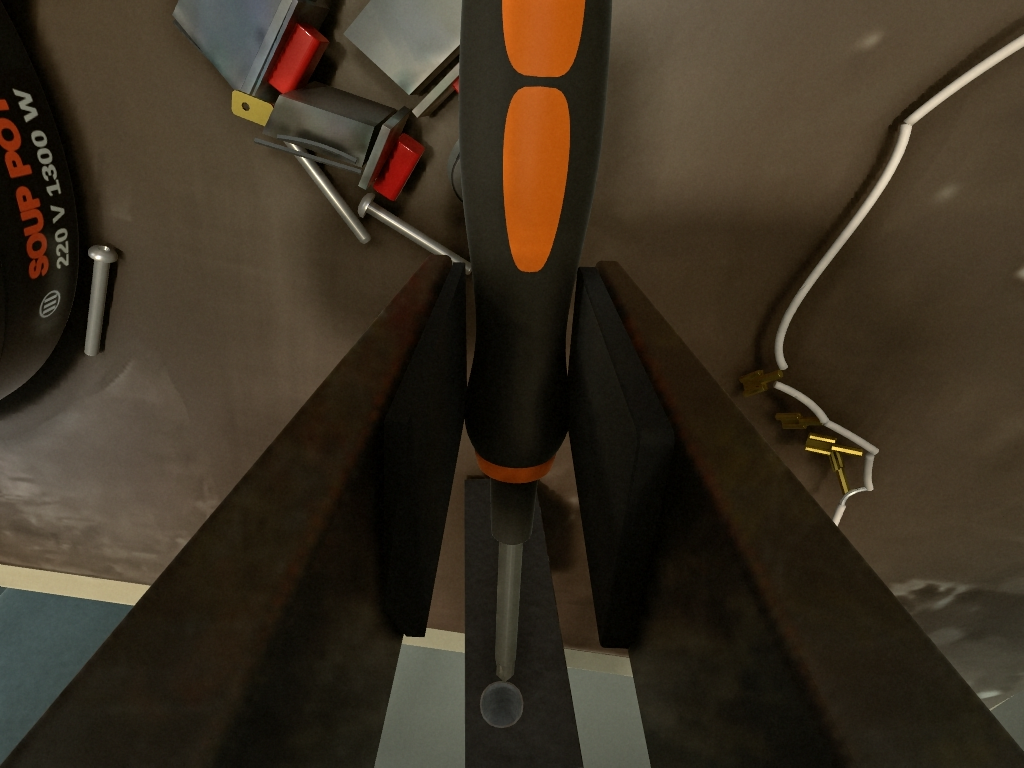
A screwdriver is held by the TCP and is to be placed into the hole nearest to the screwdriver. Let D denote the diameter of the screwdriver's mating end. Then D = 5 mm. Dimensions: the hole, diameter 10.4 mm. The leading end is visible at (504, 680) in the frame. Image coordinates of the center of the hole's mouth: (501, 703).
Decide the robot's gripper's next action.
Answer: Swing the screwdriver's rear end 9° nearer to the camera, pivoting on its leading end. Then slide it straight in.

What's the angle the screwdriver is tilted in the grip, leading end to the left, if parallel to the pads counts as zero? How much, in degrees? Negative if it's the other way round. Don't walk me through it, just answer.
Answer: 0
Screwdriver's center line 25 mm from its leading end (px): (507, 606)
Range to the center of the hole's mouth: 15.5 cm
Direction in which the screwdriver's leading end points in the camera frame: [-0.04, 0.91, 0.42]

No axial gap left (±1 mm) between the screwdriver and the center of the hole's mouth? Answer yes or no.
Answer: No
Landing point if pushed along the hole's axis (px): (503, 704)
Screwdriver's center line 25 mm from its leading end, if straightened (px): (507, 621)
